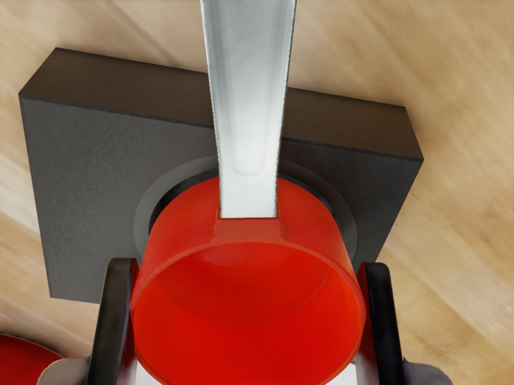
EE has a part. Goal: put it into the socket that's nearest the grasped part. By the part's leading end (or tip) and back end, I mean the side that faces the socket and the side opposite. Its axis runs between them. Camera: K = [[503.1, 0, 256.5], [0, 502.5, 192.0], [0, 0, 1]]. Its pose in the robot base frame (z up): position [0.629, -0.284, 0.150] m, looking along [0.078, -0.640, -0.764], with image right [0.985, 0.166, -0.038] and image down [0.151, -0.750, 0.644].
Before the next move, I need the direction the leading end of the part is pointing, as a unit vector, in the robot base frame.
[-0.06, -0.16, -0.99]
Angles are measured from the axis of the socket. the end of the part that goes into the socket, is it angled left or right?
left
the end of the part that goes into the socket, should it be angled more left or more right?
right
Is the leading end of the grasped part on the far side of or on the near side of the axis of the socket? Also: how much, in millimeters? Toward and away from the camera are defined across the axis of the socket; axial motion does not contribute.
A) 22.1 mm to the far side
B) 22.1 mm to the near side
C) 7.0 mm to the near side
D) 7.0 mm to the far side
C
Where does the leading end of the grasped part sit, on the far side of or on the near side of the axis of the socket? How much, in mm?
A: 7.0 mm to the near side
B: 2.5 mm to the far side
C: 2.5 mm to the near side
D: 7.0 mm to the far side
A
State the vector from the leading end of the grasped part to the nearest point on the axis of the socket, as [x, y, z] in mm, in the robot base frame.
[0.3, -7.0, 0.0]
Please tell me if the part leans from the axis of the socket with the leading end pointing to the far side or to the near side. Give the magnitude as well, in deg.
9° to the far side
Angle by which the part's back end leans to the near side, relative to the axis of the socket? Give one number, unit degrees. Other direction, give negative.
9
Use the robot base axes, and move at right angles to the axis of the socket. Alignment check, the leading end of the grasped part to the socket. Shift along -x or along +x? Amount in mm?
0.3 mm +x
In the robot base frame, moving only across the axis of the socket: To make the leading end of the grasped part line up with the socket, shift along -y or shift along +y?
-y
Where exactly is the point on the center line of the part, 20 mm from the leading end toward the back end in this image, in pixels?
(246, 298)
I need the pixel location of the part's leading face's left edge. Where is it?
(149, 250)
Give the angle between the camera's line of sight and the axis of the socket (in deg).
46
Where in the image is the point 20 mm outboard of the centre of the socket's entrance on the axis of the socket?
(241, 290)
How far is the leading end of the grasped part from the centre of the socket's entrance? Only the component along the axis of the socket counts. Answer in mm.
11.0 mm
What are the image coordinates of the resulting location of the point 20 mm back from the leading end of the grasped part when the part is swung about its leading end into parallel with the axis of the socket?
(241, 305)
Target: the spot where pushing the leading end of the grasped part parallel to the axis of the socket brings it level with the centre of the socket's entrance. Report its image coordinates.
(247, 228)
